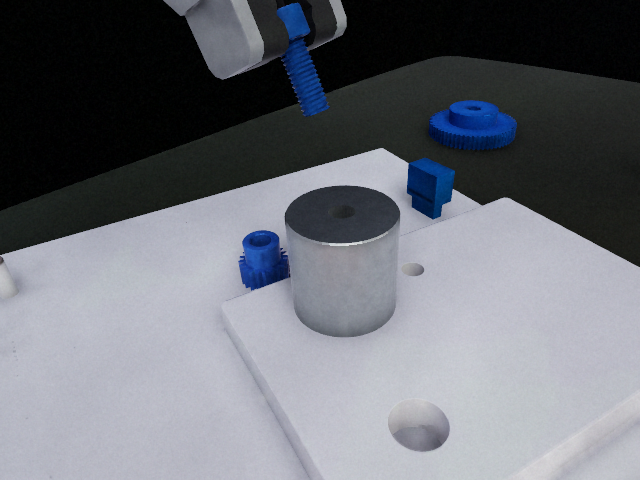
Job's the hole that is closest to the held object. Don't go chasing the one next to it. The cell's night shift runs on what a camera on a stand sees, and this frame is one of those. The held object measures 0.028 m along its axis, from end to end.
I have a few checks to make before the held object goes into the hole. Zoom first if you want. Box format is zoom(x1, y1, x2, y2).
zoom(120, 0, 450, 330)
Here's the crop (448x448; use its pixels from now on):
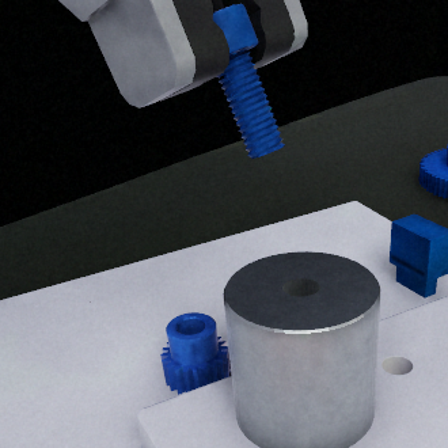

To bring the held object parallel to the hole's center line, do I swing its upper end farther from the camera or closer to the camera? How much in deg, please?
13 degrees closer

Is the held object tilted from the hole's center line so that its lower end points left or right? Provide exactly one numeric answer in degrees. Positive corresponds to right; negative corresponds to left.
19

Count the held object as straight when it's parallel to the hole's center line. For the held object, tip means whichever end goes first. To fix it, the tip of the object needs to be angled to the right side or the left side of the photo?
It needs to be angled to the left side.

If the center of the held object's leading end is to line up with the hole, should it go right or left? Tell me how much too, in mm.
6.5 mm right

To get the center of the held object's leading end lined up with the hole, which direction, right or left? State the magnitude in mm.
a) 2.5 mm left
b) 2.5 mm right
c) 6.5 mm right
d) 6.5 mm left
c

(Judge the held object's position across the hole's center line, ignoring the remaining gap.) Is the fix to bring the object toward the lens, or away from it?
Away from the lens, 5.3 mm.

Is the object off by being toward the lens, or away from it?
Toward the lens, 5.3 mm.
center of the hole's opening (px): (301,287)
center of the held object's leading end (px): (267,152)
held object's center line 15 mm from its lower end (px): (239,82)
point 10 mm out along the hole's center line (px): (300,251)
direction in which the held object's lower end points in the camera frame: [0.38, 0.87, 0.33]
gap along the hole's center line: 36.1 mm
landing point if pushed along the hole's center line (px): (275,299)
